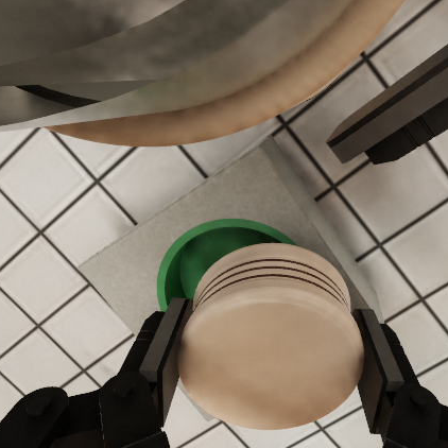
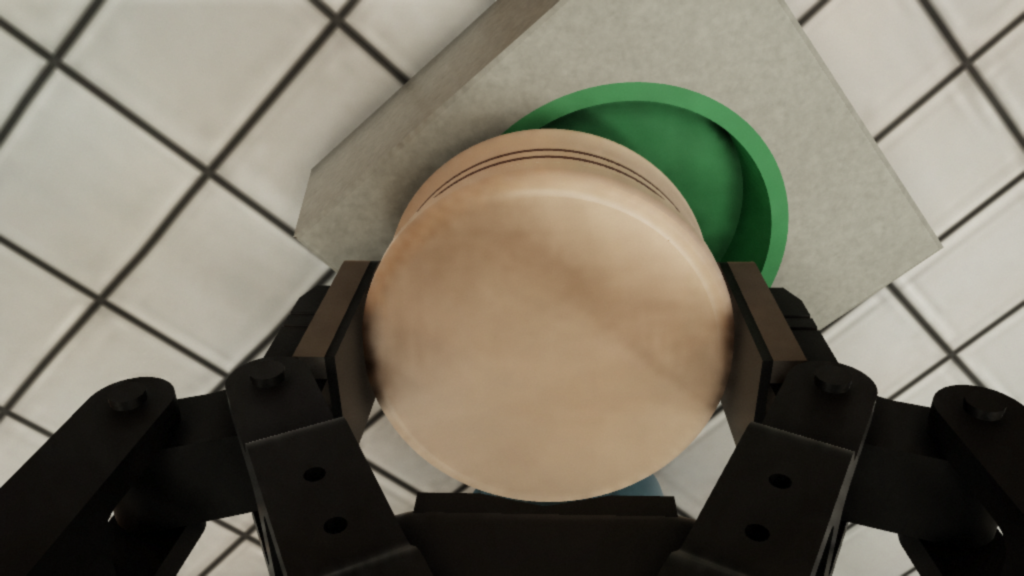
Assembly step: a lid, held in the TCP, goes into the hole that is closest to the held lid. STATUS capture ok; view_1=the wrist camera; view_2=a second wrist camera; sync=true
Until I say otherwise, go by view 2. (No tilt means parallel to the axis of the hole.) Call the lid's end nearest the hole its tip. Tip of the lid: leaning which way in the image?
Right
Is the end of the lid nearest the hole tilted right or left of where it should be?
right
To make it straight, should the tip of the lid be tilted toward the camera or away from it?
The tip should be tilted 9° toward the camera.
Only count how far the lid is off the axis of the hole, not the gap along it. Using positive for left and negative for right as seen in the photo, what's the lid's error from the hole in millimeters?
+16.1 mm
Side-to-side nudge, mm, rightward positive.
16.1 mm
